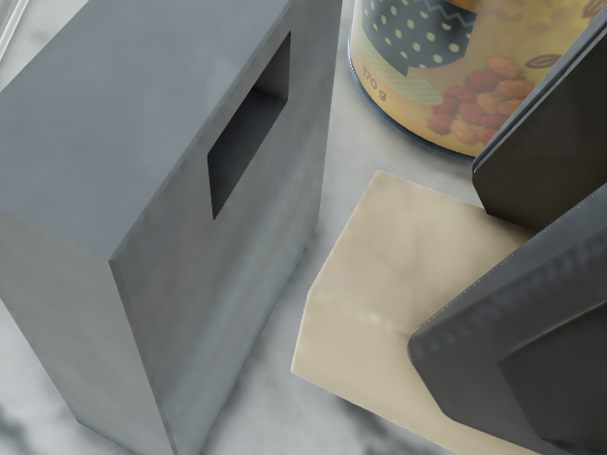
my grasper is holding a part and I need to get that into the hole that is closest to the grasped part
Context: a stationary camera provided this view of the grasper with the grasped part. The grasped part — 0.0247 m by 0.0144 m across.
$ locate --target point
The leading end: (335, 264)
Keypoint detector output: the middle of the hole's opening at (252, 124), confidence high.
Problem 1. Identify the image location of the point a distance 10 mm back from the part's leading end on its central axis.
(413, 297)

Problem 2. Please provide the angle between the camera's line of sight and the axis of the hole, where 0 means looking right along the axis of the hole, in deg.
73

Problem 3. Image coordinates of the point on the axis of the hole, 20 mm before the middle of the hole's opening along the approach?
(388, 173)

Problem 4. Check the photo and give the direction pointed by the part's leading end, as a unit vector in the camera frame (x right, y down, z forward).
[-0.88, -0.33, 0.33]

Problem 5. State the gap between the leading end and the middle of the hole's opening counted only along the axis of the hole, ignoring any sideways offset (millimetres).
18.5

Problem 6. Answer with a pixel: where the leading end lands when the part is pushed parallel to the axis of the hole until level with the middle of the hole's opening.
(205, 210)

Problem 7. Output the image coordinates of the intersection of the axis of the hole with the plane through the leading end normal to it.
(377, 169)

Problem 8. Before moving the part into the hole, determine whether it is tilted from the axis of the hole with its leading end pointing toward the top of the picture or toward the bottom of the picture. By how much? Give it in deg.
0°

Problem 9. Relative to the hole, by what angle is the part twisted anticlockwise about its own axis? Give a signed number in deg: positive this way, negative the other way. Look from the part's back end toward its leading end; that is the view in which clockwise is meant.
-15

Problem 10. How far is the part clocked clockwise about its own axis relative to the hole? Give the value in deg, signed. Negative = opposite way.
15

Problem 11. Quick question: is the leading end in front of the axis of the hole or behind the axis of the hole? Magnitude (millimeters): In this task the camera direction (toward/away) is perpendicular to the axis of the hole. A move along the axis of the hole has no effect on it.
5.8 mm in front

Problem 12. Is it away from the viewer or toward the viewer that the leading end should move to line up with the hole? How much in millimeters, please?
5.8 mm away
